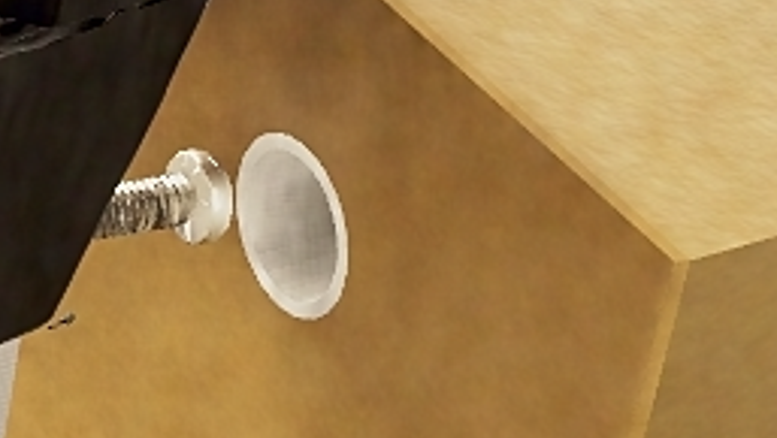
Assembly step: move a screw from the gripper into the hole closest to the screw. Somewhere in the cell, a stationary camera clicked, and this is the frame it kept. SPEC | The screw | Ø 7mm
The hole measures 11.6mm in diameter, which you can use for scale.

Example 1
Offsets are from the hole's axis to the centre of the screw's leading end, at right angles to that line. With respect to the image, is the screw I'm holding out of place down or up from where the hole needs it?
up

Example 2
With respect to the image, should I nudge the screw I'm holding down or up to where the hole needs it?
down

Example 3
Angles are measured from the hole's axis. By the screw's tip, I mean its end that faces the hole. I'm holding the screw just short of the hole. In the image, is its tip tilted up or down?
Down

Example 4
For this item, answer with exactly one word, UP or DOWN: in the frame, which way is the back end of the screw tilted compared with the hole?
UP

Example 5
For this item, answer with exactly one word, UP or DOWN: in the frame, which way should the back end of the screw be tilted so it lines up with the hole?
DOWN

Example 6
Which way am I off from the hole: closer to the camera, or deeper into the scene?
Deeper into the scene.

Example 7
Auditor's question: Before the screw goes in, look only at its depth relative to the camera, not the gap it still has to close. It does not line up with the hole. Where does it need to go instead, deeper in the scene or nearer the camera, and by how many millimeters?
Nearer the camera, 4 mm
